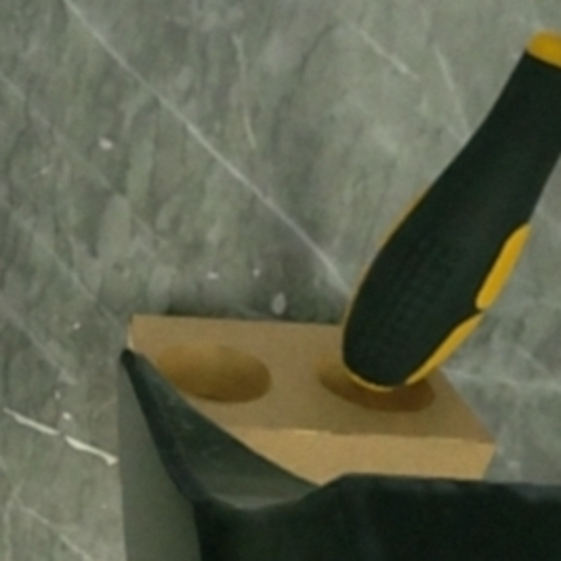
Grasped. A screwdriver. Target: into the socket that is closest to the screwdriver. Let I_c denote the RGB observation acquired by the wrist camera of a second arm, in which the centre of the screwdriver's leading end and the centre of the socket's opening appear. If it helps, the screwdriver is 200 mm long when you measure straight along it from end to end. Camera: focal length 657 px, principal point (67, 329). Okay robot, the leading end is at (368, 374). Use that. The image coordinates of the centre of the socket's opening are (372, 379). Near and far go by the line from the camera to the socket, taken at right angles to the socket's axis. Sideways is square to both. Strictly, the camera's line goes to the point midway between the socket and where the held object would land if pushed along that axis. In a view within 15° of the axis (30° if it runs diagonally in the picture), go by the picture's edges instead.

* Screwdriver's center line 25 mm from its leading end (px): (408, 312)
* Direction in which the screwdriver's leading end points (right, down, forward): [-0.17, 0.76, 0.63]
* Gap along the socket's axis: 3 mm
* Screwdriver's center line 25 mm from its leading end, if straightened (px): (391, 304)
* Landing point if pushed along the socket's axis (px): (366, 382)
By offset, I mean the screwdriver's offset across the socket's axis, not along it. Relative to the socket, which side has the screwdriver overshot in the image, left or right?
Left
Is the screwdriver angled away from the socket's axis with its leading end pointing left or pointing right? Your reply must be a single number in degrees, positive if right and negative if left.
-11
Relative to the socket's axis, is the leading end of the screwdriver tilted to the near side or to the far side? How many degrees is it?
Far side, 3°
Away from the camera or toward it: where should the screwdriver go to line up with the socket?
Away from it
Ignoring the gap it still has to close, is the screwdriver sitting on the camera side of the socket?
Yes
